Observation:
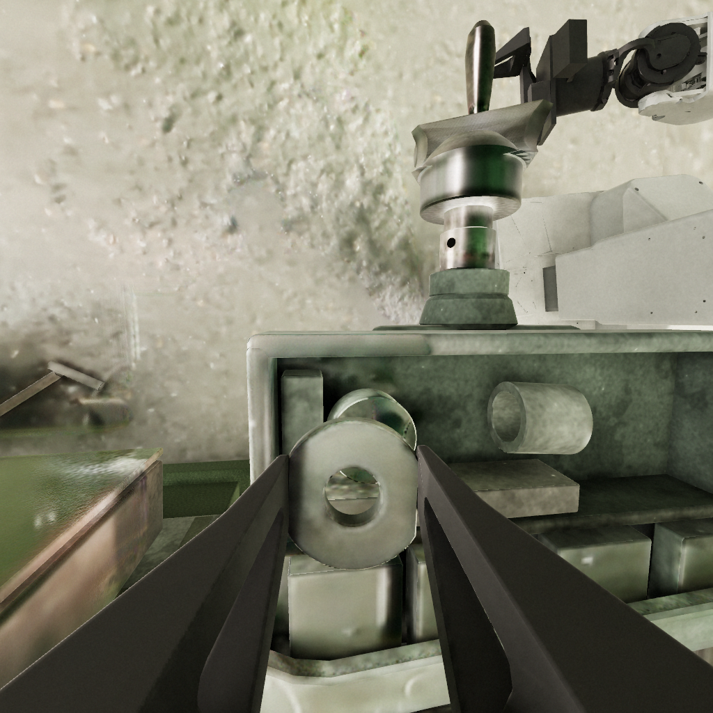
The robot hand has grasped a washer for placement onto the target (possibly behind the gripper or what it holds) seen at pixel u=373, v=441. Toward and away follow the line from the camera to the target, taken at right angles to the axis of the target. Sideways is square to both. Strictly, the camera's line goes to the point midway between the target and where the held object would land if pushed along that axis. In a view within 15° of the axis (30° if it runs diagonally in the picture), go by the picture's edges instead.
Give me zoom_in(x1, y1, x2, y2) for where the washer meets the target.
zoom_in(180, 390, 460, 670)
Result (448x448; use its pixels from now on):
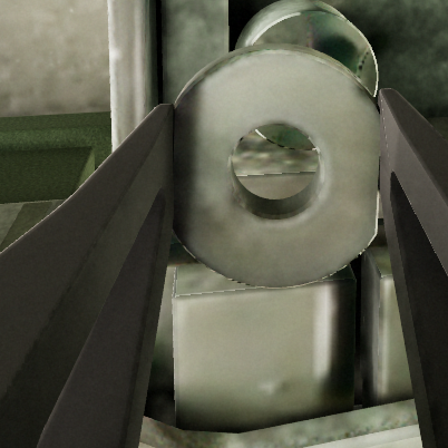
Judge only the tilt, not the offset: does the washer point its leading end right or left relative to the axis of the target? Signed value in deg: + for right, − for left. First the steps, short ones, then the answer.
Leading end at (275, 155)
10 mm back along its center line: (275, 178)
If it were straight, that would be at (282, 181)
The difference has a component of 5.6 px left
At about 5.51 px/mm, that's 5.6 / 5.51 = 1.0 mm
Its back end leans asin(1.0 / 10) = 6° that way, so its leading end points right
Answer: +6
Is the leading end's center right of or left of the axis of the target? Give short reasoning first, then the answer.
Leading end at (275, 155), target at (309, 82)
Gap along the axis ≈ 41.7 mm
Pushed straight on, it lands at (256, 84)
Its miss has a component of 49.8 px left
Scale that way ≈ 3.62 px/mm
Offset = 49.8 / 3.62 = 13.8 mm
Answer: left
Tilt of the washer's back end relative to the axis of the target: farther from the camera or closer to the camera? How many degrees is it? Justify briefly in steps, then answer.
If it were straight, the washer would be seen about 28° from end-on
It's seen about 23° from end-on
Its back end leans 28 - 23 = 5° closer to the camera, so its leading end points farther from the camera
Answer: closer, 5°
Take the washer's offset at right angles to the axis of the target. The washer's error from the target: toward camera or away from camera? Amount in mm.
Toward camera, 5.7 mm.
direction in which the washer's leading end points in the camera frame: [-0.01, -0.05, 1.00]
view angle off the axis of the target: 22°
